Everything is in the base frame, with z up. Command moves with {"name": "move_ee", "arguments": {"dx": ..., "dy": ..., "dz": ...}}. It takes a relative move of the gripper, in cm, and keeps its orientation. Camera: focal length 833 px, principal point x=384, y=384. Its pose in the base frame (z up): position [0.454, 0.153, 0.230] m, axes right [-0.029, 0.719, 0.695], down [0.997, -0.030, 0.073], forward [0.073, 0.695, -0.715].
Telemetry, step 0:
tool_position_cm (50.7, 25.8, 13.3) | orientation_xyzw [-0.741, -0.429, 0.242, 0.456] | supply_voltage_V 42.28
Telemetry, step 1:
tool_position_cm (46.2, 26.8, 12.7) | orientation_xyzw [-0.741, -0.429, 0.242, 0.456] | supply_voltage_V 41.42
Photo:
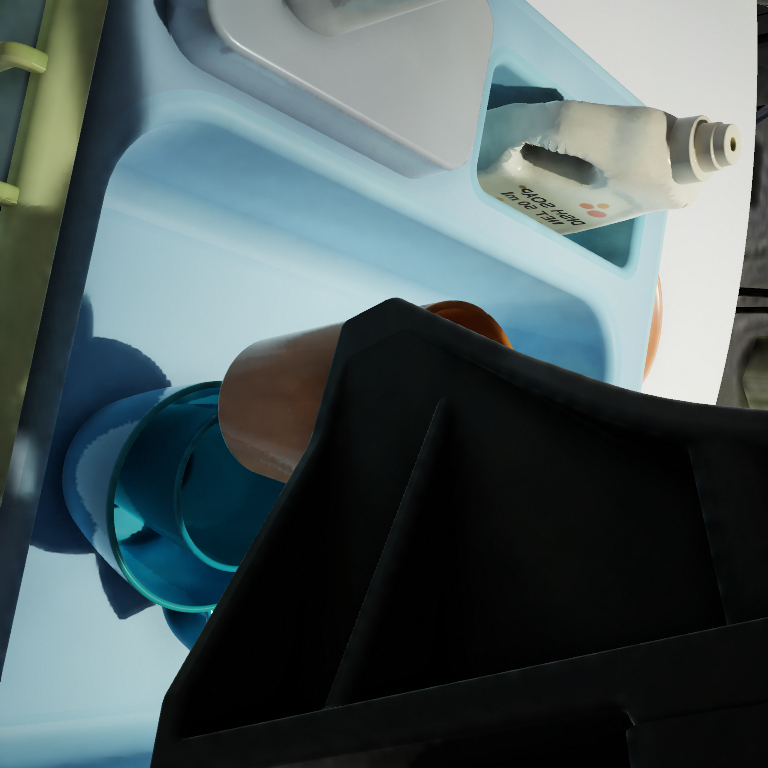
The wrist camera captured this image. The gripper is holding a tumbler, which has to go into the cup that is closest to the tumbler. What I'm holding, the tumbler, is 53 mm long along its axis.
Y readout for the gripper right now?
26.8 cm
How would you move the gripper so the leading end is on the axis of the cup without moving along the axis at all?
{"name": "move_ee", "arguments": {"dx": 2.1, "dy": 0.6, "dz": 0.0}}
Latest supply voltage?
41.42 V
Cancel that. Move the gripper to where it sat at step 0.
{"name": "move_ee", "arguments": {"dx": 4.5, "dy": -1.0, "dz": 0.6}}
